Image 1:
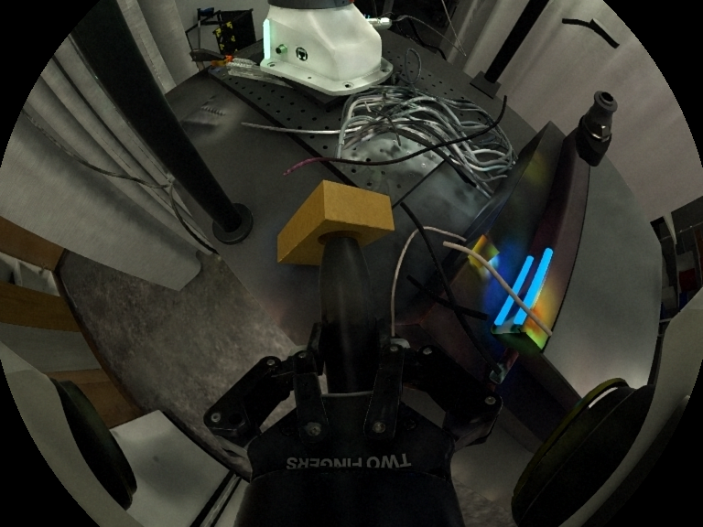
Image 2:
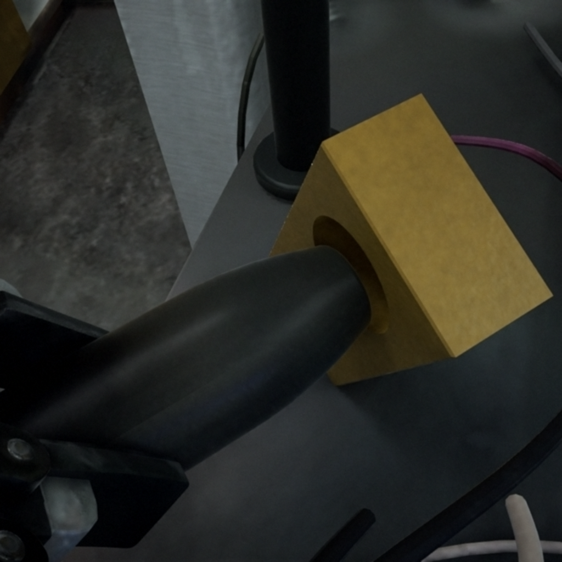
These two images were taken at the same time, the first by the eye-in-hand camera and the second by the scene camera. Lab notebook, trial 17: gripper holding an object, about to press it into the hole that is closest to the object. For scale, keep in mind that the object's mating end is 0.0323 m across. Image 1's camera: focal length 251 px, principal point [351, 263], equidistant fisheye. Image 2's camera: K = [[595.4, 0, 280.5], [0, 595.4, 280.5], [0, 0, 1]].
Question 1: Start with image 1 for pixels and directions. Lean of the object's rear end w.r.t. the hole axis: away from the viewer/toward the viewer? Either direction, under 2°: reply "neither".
neither
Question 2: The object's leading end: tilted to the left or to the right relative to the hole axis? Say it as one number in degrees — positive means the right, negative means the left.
-1
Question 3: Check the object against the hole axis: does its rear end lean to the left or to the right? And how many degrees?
Right, 1°
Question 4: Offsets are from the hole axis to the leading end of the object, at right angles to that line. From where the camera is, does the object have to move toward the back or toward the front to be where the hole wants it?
front
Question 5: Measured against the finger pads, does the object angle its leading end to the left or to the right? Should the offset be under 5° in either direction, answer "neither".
neither
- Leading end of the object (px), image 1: [341, 241]
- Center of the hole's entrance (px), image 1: [340, 239]
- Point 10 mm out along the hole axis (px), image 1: [341, 251]
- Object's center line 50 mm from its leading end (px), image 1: [347, 306]
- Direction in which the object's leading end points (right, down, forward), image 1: [-0.09, -0.97, 0.22]
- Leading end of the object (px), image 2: [347, 283]
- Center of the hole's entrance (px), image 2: [348, 275]
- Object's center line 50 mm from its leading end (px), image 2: [184, 380]
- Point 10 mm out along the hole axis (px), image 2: [317, 292]
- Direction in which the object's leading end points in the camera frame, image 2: [0.84, -0.48, 0.24]
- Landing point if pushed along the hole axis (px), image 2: [350, 282]
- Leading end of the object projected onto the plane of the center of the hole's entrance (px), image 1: [341, 240]
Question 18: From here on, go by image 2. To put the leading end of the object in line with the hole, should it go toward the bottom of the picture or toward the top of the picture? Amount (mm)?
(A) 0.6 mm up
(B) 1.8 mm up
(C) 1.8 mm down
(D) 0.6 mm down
B
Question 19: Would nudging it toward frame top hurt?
No
